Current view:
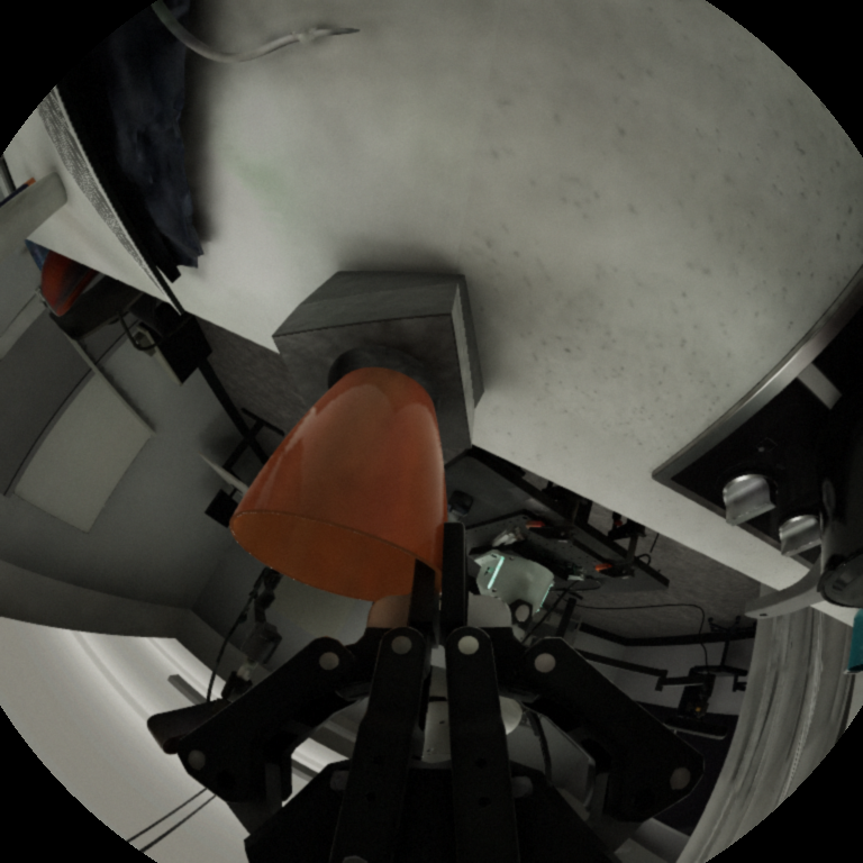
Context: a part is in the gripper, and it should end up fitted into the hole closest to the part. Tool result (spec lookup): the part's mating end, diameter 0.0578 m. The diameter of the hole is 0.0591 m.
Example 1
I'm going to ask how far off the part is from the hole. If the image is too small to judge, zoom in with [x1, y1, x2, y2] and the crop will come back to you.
[250, 280, 630, 660]
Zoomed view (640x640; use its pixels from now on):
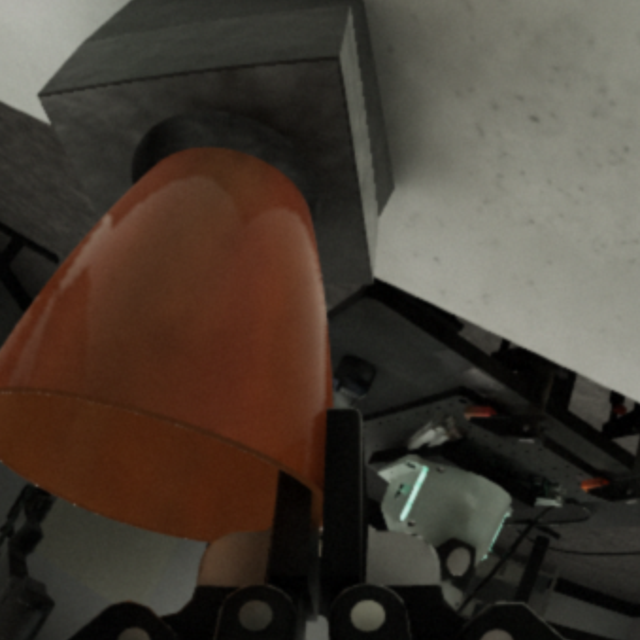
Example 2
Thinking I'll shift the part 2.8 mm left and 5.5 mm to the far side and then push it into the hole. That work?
Yes. It's already straight, so go ahead.
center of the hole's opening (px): (223, 192)
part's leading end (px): (225, 215)
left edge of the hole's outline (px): (132, 160)
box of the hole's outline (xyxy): [131, 110, 319, 259]
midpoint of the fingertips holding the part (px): (325, 438)
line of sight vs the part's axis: 46°
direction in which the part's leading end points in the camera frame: [0.14, -0.73, 0.67]
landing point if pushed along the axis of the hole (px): (236, 183)
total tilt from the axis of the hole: 0°
